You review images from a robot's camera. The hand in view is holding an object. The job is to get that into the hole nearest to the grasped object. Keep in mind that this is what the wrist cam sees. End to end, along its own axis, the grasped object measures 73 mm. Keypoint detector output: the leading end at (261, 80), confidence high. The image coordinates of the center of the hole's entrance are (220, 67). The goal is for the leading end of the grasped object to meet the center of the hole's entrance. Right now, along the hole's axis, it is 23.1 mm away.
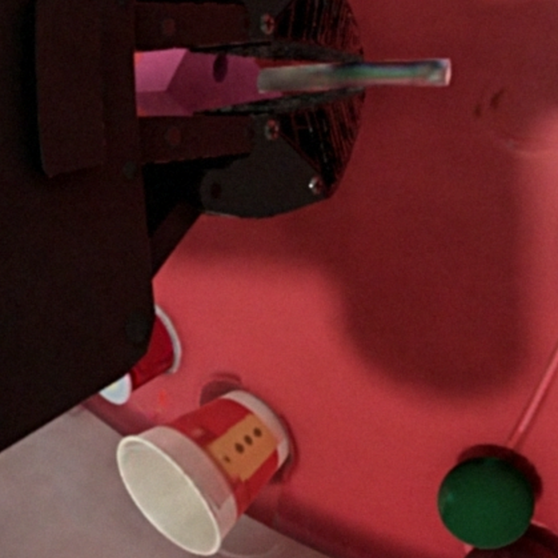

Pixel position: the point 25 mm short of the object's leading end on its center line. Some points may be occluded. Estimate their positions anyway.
(319, 77)

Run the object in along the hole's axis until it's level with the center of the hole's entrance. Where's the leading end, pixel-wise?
(217, 81)

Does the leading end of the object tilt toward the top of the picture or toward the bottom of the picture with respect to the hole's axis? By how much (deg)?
1° down

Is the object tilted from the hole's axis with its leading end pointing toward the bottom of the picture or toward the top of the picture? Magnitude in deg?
1° down

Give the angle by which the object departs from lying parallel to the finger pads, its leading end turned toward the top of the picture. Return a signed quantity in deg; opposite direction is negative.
0

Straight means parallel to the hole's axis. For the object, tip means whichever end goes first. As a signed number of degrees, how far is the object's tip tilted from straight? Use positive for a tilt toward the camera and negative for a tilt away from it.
+5°
